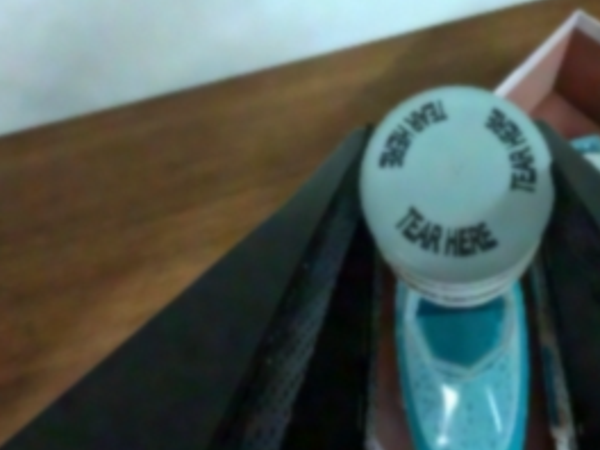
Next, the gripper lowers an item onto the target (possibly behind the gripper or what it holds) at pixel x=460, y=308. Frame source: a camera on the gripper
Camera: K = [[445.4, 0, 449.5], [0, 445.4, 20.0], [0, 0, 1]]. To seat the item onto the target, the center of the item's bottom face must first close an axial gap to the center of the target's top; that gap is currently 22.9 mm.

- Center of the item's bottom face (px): [458, 220]
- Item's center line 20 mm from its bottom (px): [457, 192]
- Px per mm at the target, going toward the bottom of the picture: 5.0
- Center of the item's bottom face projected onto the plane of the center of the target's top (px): [458, 240]

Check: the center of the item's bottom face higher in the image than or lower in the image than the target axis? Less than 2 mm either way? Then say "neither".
Higher

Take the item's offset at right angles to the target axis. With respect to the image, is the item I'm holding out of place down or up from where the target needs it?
up
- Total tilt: 2 degrees
